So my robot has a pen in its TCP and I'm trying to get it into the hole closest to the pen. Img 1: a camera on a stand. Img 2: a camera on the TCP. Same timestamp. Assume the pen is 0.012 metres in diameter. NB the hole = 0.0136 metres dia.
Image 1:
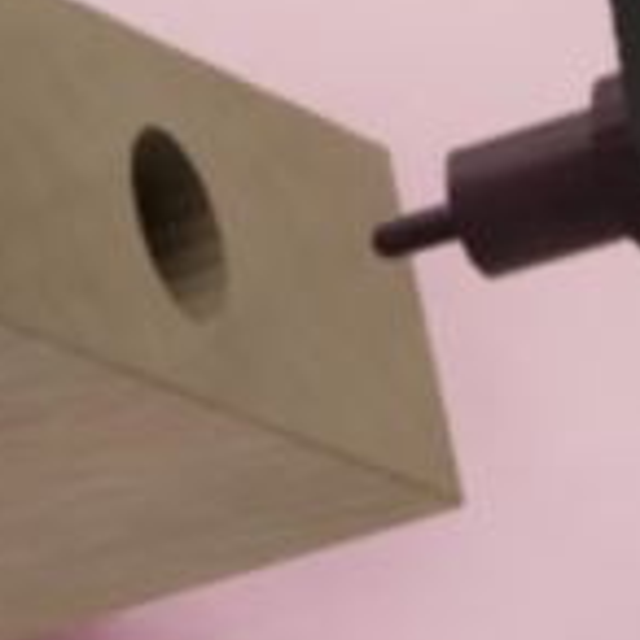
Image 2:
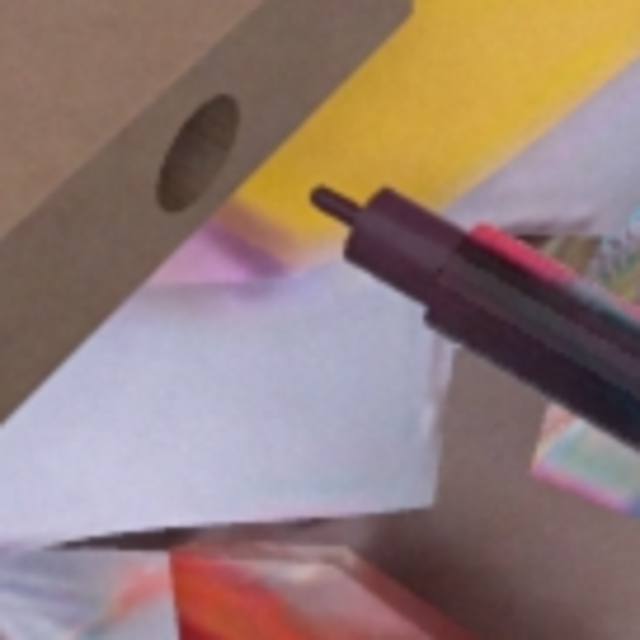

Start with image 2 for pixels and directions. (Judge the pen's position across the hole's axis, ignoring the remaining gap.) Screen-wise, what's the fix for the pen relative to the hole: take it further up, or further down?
Take it further down on the screen.

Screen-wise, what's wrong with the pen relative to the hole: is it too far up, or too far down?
It's too far up on the screen.

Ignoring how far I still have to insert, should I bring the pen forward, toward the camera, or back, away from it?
I should bring it forward.
